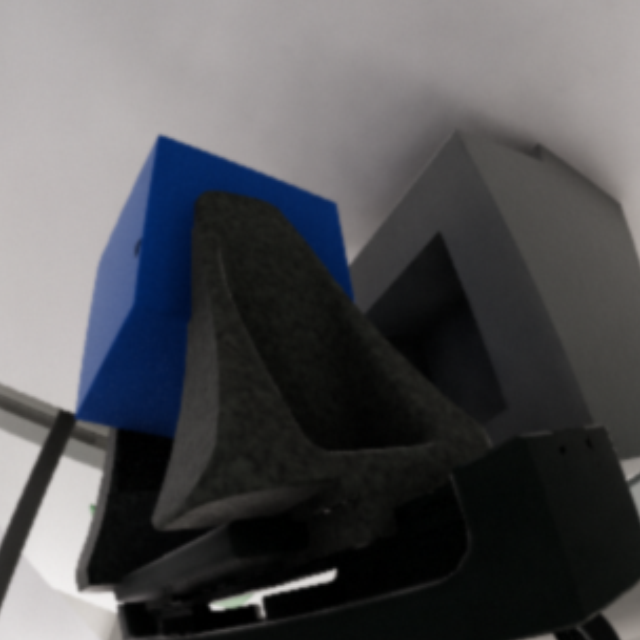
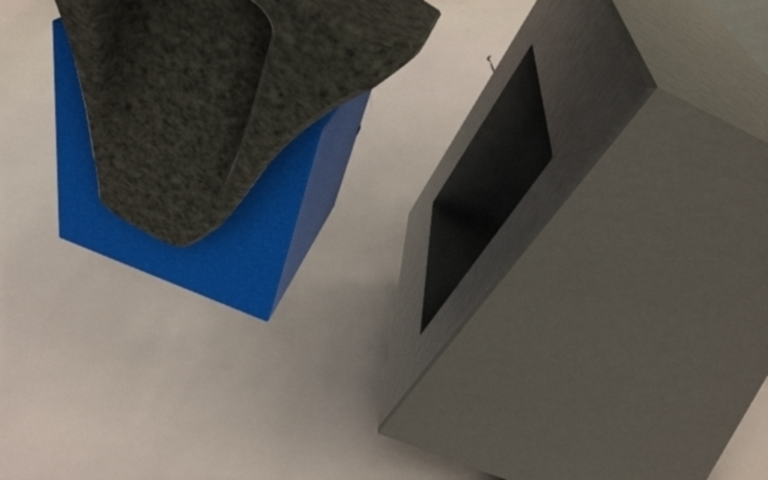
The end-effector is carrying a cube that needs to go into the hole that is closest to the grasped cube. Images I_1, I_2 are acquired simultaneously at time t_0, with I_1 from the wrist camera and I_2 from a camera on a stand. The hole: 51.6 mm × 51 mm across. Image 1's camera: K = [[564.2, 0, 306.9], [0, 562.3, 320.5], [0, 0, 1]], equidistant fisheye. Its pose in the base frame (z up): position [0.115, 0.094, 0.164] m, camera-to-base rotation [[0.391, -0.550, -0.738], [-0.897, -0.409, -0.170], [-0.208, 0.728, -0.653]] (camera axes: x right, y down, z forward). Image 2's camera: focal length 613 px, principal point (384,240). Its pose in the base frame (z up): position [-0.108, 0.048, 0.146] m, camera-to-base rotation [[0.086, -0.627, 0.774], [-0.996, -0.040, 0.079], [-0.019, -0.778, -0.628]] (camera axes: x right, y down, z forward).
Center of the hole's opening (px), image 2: (477,185)

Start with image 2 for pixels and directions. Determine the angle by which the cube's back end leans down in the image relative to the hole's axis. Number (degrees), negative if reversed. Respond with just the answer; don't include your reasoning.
2

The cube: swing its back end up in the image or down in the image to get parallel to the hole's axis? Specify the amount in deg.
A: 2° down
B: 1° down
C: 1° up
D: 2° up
D
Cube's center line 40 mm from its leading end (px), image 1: (149,288)
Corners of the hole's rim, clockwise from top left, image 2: (532,42), (553,157), (419,336), (432,202)
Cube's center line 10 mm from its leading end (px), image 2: (290,161)
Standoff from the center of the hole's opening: 30.7 mm
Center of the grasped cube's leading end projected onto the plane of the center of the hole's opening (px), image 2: (454,231)

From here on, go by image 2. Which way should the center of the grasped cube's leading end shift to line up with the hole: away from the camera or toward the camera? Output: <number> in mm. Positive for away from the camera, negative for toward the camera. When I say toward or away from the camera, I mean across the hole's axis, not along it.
-1.7

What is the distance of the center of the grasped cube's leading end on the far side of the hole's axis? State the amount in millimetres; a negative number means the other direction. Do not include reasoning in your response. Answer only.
1.7
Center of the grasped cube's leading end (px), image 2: (332,178)
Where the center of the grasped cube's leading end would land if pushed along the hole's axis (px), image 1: (394,338)
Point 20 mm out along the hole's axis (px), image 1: (351,359)
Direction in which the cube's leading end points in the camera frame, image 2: [0.93, 0.38, 0.00]
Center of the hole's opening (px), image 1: (414,362)

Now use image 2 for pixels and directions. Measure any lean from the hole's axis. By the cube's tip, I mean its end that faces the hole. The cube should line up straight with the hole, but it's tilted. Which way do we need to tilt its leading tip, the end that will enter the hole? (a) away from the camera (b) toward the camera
a
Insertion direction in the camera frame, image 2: [0.91, 0.38, 0.17]
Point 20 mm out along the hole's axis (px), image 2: (397,149)
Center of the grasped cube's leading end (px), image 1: (297,330)

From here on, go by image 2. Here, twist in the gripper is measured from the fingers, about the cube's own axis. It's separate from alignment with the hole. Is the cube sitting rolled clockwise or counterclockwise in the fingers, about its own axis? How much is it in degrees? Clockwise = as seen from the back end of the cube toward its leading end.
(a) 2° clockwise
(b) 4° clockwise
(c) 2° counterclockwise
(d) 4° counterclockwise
c
